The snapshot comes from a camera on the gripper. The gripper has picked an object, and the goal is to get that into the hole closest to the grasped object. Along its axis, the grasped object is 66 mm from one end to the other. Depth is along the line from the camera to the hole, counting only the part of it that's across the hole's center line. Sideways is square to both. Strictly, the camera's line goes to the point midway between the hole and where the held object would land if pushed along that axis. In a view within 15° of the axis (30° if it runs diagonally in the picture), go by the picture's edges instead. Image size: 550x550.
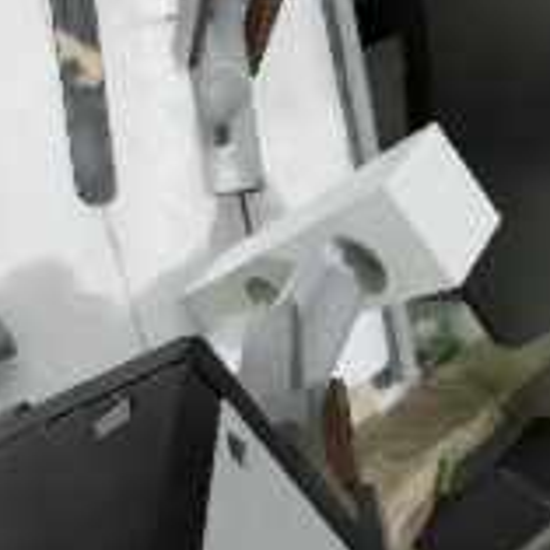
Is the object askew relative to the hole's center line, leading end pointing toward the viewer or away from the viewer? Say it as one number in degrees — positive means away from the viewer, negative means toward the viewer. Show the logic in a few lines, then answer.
If it were straight, the object would be seen about 56° from end-on
It's seen about 44° from end-on
Its tail end leans 56 - 44 = 12° toward the viewer, so its leading end points away from the viewer
=> 12
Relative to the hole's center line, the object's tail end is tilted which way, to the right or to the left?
right
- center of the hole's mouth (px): [354, 267]
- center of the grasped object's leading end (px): [326, 292]
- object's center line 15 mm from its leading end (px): [313, 320]
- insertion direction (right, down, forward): [0.51, -0.72, 0.47]
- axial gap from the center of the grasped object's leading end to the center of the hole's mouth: 17.6 mm
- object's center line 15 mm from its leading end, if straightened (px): [304, 321]
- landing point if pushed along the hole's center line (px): [349, 262]
